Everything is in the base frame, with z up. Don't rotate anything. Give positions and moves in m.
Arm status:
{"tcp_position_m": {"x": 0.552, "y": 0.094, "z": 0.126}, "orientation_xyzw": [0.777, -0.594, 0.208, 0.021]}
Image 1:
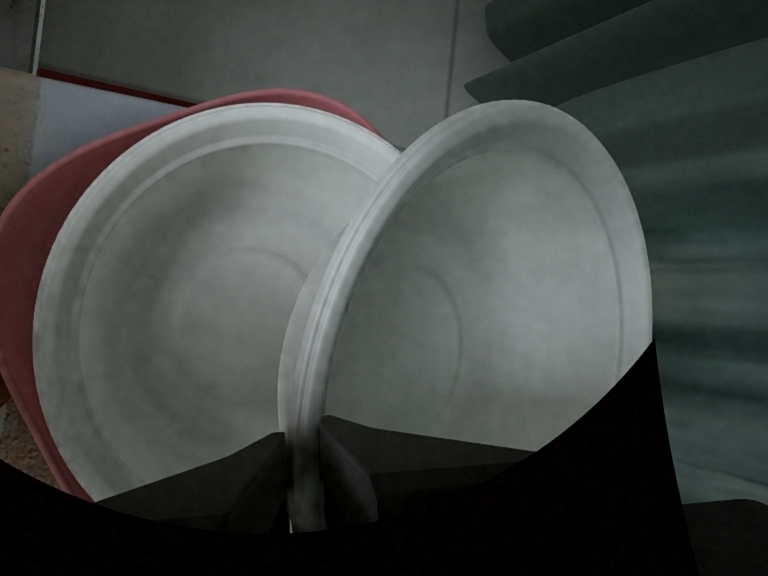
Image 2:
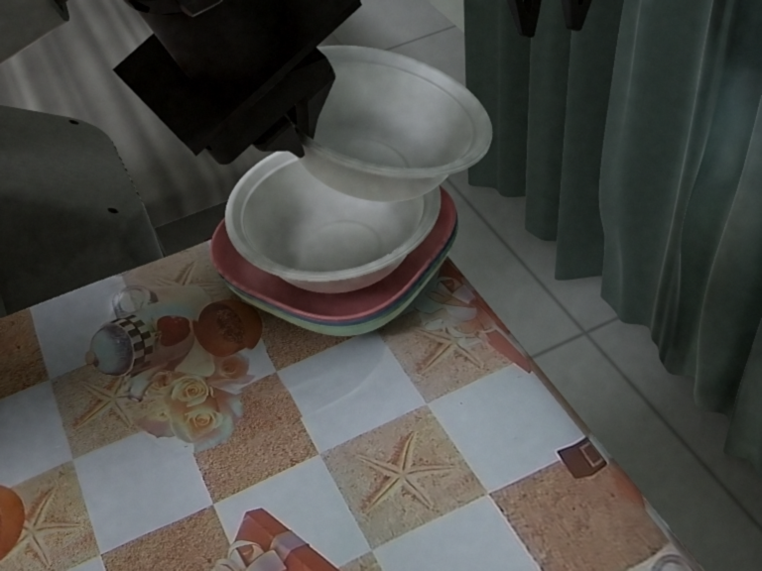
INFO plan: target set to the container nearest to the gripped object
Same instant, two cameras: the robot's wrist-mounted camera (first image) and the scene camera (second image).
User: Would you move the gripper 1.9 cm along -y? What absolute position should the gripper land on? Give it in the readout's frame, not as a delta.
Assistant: {"x": 0.552, "y": 0.075, "z": 0.126}
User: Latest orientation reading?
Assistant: [0.777, -0.594, 0.208, 0.021]
